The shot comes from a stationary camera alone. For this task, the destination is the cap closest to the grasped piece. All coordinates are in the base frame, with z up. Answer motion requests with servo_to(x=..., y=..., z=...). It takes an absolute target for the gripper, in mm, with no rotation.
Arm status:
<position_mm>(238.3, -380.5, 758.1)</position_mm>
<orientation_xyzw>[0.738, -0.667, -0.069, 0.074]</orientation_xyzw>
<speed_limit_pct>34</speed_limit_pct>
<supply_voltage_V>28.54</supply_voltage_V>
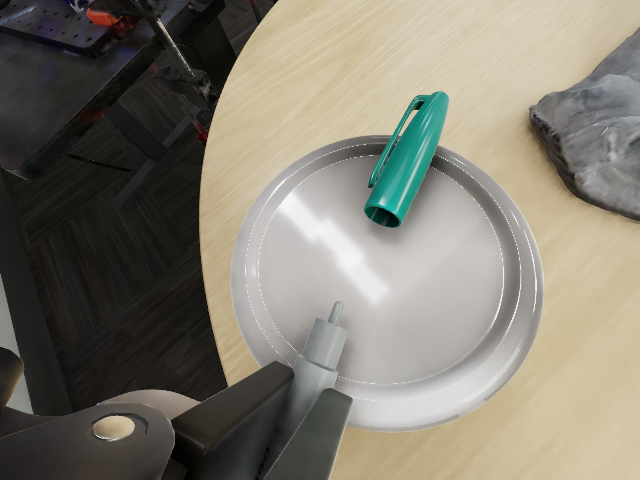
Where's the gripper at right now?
(238.3, -380.5, 758.1)
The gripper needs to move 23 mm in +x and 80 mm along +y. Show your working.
Now at (238.3, -380.5, 758.1)
Move by (23.0, 80.0, 0.0)
x: 238.3 + 23.0 = 261.3
y: -380.5 + 80.0 = -300.5
z: 758.1 + 0.0 = 758.1
Final answer: servo_to(x=261.3, y=-300.5, z=758.1)
